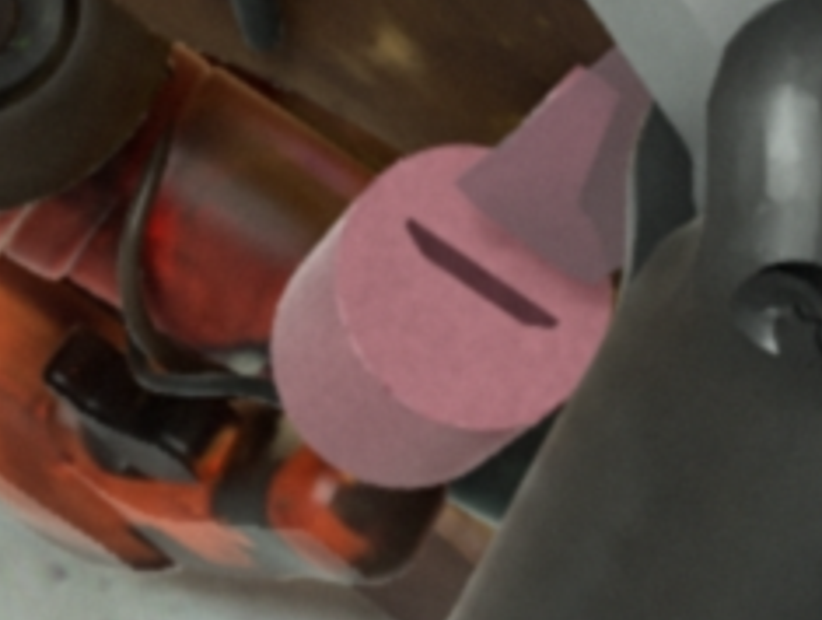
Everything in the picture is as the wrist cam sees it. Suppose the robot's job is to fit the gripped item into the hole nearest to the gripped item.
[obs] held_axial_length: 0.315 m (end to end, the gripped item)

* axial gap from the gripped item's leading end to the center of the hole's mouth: 21 mm
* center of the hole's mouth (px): (479, 280)
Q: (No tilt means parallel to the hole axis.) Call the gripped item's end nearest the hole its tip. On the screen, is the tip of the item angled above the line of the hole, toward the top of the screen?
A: Yes
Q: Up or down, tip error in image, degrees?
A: Up 2.0°
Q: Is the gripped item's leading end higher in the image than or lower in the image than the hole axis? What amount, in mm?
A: higher, 2 mm
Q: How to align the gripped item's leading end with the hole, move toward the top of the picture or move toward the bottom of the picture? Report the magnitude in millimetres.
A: down, 2 mm
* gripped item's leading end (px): (522, 235)
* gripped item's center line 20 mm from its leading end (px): (567, 203)
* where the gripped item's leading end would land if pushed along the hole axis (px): (483, 272)
